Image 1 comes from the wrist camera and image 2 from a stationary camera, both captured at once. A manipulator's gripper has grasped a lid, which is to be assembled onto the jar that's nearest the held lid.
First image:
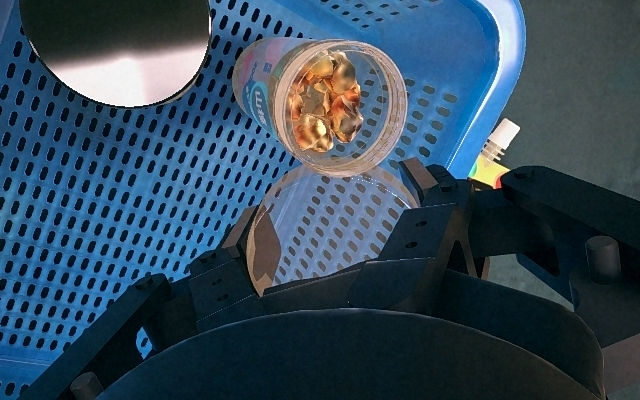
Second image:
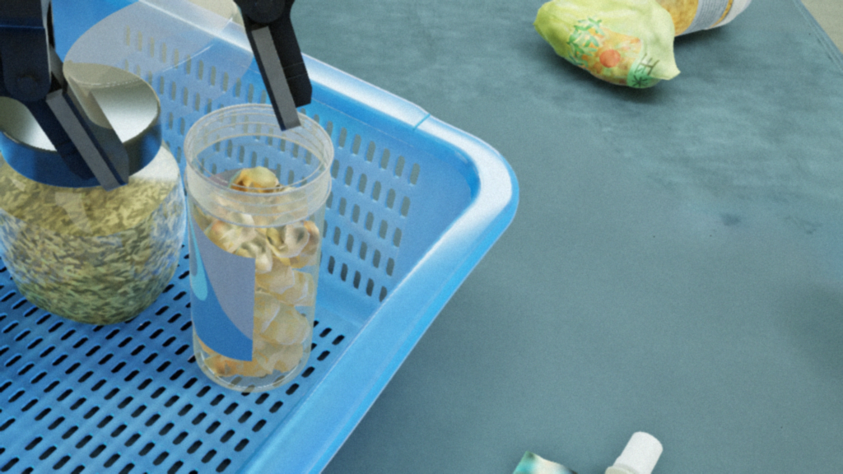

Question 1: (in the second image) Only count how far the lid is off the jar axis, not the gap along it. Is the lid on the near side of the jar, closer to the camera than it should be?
Yes
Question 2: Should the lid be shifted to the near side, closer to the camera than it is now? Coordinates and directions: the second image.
No
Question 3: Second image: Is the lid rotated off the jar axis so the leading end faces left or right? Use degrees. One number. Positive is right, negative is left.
22
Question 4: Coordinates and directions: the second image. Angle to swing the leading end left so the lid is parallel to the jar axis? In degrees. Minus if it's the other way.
22
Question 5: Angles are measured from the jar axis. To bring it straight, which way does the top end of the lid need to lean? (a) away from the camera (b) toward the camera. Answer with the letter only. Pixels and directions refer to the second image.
b
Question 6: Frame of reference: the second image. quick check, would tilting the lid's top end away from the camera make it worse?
yes
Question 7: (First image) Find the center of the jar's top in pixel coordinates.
(348, 112)
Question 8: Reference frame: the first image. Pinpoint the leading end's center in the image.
(338, 238)
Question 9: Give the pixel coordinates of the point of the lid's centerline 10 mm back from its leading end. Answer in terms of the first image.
(338, 253)
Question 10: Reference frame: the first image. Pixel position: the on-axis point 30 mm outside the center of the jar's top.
(383, 127)
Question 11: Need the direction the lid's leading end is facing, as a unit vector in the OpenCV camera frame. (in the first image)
[0.03, -0.36, 0.93]
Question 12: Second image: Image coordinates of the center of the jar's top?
(260, 146)
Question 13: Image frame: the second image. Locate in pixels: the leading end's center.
(169, 75)
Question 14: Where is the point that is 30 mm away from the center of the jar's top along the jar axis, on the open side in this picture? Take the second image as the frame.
(262, 77)
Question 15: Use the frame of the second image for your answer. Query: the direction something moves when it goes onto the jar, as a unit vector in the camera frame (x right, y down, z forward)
[-0.15, 0.73, 0.67]
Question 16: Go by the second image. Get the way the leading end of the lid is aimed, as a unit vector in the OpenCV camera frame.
[0.24, 0.72, 0.65]
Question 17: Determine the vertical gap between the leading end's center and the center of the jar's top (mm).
46.6
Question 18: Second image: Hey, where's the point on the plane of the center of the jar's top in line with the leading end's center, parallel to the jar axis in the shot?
(175, 190)
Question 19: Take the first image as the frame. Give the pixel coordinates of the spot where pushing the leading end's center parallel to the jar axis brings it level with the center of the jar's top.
(294, 192)
